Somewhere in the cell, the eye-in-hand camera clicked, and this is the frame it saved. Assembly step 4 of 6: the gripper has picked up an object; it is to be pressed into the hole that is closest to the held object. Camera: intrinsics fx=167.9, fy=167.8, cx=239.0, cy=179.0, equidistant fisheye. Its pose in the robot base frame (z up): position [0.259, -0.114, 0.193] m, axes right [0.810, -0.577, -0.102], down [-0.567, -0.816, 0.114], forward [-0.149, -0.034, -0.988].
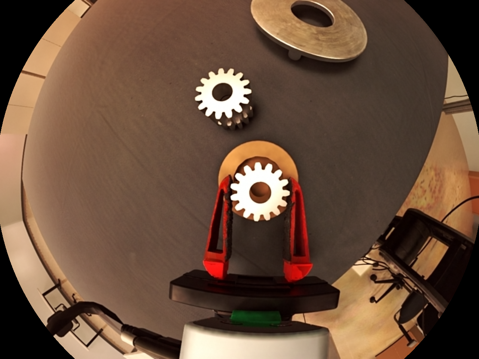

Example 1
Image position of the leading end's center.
x=259, y=188
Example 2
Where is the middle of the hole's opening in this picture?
x=258, y=181
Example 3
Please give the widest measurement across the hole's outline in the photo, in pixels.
50 px
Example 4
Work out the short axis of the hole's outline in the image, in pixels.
50 px
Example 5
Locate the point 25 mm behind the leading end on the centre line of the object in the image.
x=260, y=192
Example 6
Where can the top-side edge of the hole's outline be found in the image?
x=258, y=156
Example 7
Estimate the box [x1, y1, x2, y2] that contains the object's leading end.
[234, 162, 284, 212]
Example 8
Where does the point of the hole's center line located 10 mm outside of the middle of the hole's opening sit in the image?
x=258, y=183
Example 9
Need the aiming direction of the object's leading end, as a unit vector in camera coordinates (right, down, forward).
[0.10, -0.08, 0.99]
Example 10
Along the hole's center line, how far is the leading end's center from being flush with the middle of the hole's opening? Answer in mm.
Hard to tell when looking along the axis: probably 0 to 11 mm. A look from the side would settle it.
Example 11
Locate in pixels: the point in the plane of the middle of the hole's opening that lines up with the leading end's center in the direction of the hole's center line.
x=259, y=186
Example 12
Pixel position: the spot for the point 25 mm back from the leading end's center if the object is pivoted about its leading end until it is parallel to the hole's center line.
x=259, y=194
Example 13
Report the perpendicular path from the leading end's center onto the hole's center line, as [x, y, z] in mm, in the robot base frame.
[2.0, 4.1, 0.0]
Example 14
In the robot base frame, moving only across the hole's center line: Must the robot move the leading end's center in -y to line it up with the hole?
No
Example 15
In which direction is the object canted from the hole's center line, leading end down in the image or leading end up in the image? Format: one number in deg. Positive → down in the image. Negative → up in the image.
2
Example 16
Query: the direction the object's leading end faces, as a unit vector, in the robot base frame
[-0.03, -0.03, -1.00]
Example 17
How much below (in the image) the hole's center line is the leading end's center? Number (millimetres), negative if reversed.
5
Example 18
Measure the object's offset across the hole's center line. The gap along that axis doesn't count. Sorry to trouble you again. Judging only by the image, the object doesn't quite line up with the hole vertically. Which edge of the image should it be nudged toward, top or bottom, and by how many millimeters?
Top, 5 mm
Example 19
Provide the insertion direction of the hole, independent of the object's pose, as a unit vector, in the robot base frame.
[0.00, 0.00, -1.00]
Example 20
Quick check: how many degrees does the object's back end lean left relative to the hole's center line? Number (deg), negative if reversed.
0
